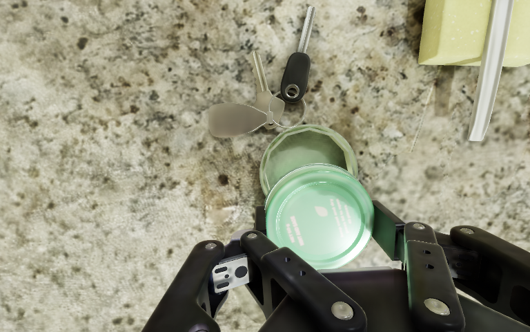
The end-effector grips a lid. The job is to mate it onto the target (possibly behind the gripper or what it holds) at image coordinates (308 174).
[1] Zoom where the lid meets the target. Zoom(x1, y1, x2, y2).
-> zoom(230, 82, 480, 332)
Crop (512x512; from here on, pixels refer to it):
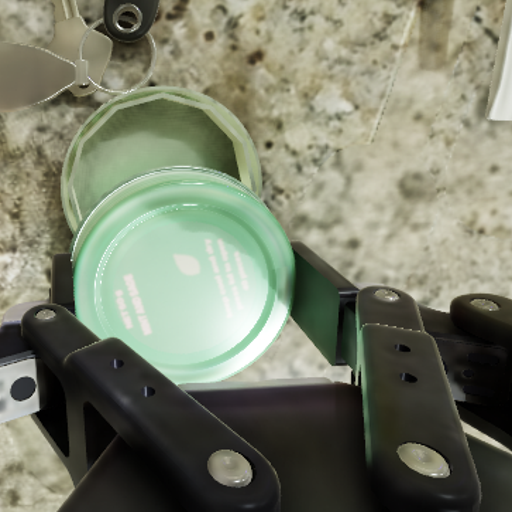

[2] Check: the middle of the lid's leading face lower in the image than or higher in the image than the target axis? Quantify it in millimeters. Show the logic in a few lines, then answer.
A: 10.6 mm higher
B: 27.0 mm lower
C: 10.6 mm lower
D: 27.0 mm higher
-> Leading end at x=174, y=270, target at x=161, y=188
Gap along the axis ≈ 3.8 mm
Pushed straight on, it lands at x=172, y=266
Its miss has a component of 78.1 px down in the image
Scale that way ≈ 2.89 px/mm
Offset = 78.1 / 2.89 = 27.0 mm
=> B

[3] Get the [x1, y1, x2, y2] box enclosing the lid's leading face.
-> [66, 164, 282, 367]

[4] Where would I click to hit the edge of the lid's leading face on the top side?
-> x=180, y=164

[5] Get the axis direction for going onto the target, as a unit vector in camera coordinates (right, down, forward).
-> [0.03, -0.15, 0.99]

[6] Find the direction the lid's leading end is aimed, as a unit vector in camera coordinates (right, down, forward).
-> [-0.01, -0.23, 0.97]

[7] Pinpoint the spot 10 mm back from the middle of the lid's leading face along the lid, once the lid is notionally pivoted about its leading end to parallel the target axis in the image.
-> x=180, y=281
